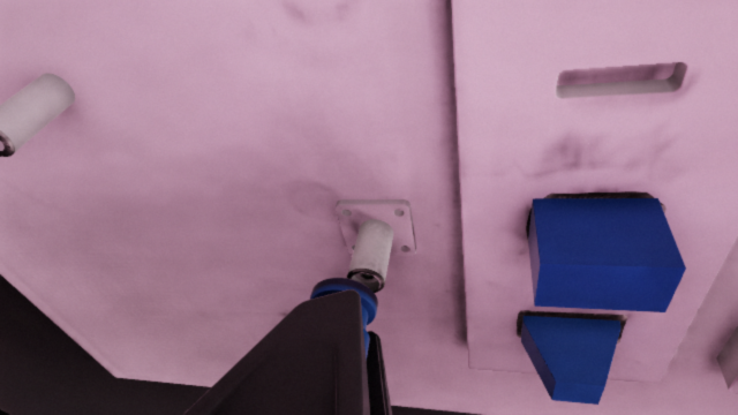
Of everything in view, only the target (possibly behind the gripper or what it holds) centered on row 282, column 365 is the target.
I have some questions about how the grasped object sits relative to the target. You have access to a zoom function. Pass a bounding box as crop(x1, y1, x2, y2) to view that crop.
crop(270, 220, 410, 360)
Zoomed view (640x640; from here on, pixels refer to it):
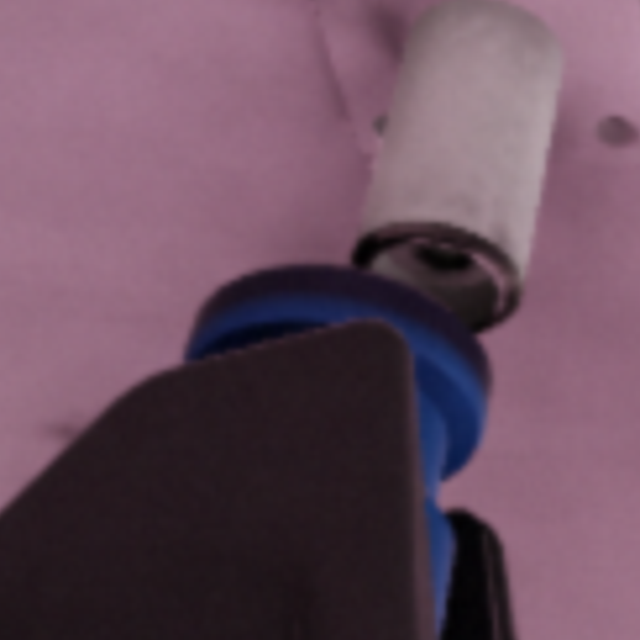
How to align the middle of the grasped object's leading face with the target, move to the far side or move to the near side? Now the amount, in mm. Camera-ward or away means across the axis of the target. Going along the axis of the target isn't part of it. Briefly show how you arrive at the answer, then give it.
Leading end at [342, 354], target at [434, 286]
Gap along the axis ≈ 3.5 mm
Pushed straight on, it lands at [358, 293]
Its miss has a component of 24.6 px to the far side
Scale that way ≈ 12.34 px/mm
Offset = 24.6 / 12.34 = 2.0 mm
So: 2.0 mm to the near side
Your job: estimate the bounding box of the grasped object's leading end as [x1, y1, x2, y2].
[194, 256, 494, 443]
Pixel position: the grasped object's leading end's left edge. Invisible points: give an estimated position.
[193, 321]
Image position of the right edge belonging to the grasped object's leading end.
[491, 386]
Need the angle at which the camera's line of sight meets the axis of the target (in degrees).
54
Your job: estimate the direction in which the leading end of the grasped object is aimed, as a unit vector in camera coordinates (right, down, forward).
[0.14, -0.68, 0.72]
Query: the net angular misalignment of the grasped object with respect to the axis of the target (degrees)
2
